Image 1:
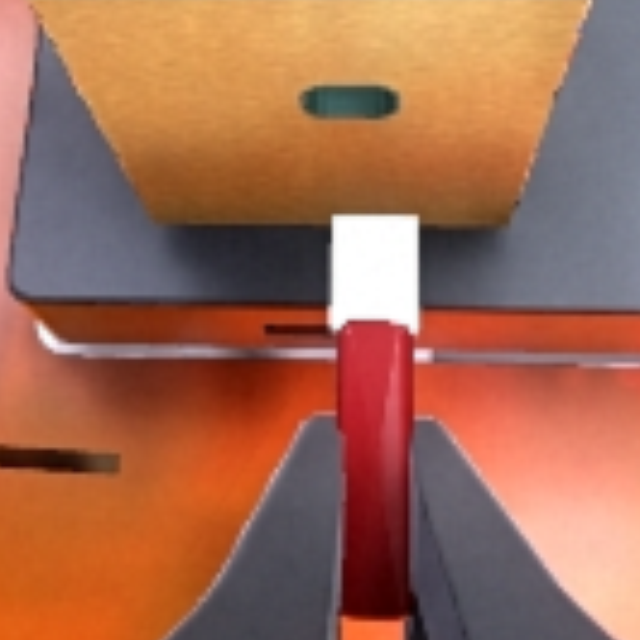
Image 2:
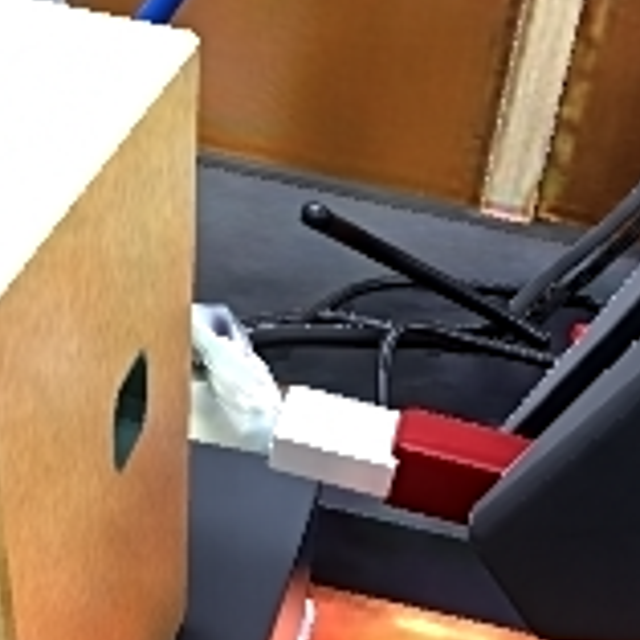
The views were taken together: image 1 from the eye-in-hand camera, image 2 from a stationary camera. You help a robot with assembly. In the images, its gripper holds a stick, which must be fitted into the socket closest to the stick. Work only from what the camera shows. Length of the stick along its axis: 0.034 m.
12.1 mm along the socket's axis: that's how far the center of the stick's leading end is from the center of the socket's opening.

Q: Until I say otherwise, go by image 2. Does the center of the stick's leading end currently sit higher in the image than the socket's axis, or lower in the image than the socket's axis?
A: higher
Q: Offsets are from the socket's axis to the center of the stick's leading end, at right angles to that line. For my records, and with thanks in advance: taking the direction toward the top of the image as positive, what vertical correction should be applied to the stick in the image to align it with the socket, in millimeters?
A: -1.3 mm
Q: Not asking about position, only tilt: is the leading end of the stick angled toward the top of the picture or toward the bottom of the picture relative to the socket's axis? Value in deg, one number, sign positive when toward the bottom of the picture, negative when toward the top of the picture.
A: -3
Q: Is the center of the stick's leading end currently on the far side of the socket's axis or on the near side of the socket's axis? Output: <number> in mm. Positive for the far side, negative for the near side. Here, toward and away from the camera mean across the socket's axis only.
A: 2.0
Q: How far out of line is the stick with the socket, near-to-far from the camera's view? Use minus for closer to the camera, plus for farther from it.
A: +2.0 mm
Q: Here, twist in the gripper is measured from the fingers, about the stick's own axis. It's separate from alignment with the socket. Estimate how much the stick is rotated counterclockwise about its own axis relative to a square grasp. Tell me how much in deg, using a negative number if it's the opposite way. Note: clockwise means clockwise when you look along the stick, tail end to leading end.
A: 1
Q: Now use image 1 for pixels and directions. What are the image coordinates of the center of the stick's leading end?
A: (374, 221)
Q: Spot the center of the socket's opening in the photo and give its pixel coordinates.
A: (350, 102)
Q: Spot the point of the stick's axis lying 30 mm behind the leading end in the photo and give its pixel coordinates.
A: (374, 566)
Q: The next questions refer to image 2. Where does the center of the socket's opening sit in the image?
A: (131, 411)
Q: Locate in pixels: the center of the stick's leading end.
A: (279, 425)
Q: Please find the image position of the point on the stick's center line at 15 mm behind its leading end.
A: (449, 469)
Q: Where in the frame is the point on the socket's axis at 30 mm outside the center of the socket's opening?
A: (483, 483)
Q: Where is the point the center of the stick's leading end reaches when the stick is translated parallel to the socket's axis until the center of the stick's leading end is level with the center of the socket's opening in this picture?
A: (139, 396)
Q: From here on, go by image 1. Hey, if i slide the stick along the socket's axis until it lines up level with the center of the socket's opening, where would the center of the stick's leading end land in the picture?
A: (374, 103)
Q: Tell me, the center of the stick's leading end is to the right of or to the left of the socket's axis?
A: right
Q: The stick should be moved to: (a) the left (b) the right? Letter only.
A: a
